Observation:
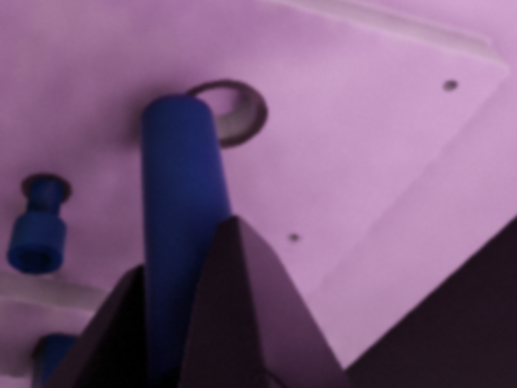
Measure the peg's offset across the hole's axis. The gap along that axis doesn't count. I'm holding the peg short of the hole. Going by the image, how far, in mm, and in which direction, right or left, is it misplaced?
10 mm, left

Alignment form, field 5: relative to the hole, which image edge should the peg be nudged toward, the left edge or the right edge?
Right edge

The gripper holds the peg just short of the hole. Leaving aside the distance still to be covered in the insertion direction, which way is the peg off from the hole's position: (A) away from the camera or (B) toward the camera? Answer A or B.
B

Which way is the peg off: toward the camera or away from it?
Toward the camera, 6 mm.

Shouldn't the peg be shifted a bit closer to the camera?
No
